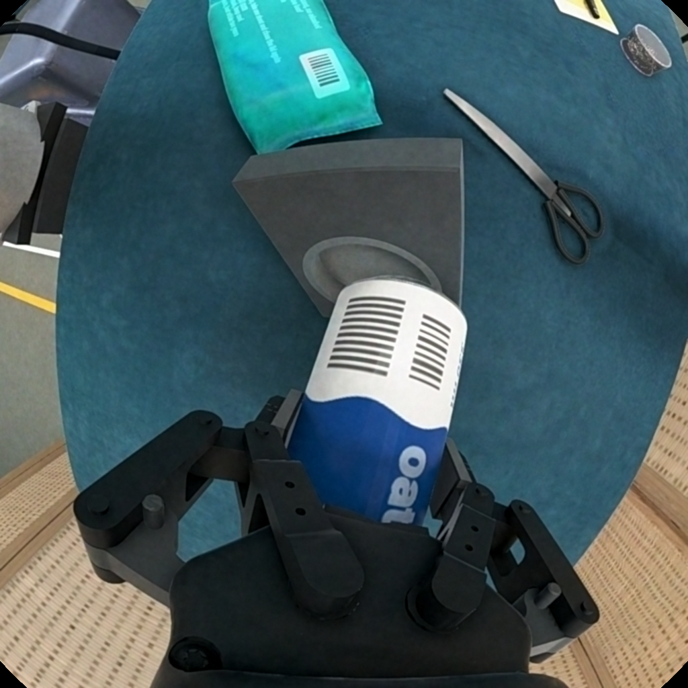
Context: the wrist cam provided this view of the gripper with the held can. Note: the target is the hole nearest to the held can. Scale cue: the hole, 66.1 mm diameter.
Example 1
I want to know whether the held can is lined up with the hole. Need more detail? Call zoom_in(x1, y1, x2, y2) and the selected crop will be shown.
zoom_in(200, 170, 560, 530)
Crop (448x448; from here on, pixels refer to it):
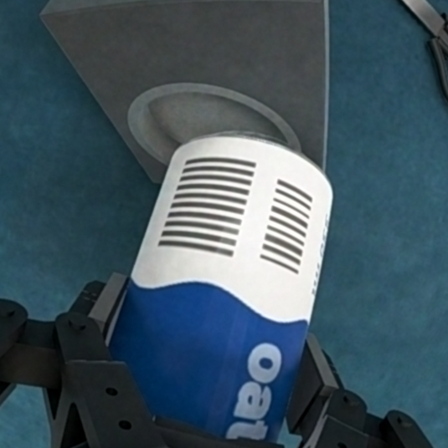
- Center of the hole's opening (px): [212, 143]
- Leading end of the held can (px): [254, 167]
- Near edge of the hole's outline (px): [219, 95]
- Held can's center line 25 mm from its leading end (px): [240, 223]
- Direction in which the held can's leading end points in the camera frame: [0.29, -0.89, 0.34]
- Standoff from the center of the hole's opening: 8 mm
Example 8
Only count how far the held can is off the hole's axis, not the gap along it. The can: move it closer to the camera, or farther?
Farther
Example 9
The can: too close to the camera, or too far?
Too close
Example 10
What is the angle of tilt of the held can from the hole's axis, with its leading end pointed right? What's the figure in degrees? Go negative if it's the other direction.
0.7
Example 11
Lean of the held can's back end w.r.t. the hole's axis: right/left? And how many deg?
0.7° left
